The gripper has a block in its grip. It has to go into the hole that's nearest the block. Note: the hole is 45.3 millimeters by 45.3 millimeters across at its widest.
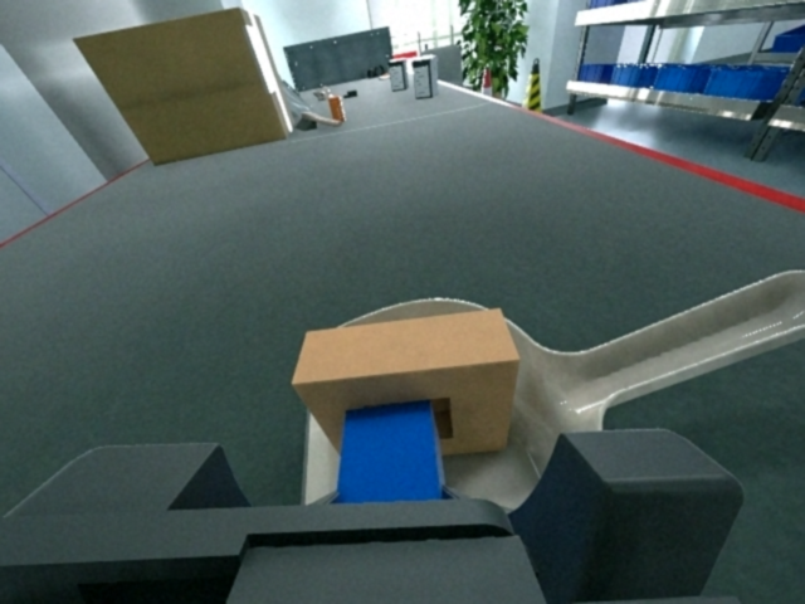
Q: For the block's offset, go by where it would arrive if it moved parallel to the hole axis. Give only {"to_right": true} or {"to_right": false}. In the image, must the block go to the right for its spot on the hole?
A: {"to_right": true}

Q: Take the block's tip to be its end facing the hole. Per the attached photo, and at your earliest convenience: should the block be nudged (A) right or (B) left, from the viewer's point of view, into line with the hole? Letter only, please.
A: A

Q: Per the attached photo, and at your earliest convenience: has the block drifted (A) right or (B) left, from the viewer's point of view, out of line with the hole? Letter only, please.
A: B

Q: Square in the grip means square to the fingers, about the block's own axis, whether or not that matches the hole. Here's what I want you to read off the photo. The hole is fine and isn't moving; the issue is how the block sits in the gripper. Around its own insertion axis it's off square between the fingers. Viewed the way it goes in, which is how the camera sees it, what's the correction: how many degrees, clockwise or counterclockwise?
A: 12 degrees clockwise

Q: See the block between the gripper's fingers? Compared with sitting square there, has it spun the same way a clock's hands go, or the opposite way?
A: It has spun the opposite way to a clock's hands, by 12°.
